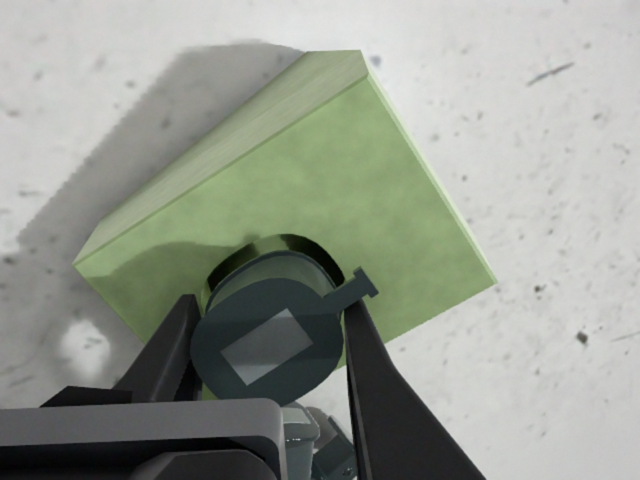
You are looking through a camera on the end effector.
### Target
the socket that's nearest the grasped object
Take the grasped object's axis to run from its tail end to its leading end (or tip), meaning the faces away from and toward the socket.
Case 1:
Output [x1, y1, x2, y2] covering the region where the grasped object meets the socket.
[150, 210, 380, 440]
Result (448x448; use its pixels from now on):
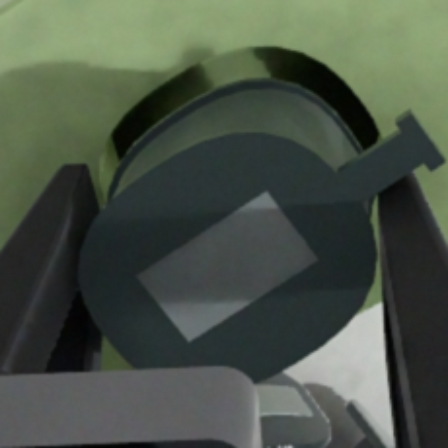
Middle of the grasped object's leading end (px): (241, 198)
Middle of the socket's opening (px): (242, 170)
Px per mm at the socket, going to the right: 7.7
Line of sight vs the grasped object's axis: 22.7°
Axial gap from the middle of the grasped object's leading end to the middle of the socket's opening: 6.6 mm
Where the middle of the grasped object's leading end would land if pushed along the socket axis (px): (243, 171)
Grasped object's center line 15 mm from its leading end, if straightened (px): (235, 266)
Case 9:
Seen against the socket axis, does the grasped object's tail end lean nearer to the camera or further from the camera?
Nearer
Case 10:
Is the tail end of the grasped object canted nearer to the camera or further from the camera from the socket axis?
Nearer
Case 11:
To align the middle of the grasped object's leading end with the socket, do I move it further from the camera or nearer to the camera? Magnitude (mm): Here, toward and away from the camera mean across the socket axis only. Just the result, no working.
Nearer, 0.1 mm
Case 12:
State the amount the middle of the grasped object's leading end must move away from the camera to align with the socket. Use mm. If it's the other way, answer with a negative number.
-0.1
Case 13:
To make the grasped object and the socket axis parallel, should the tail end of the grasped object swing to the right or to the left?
Right
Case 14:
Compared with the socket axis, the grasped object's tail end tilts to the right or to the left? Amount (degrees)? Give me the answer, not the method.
Left, 2.5°
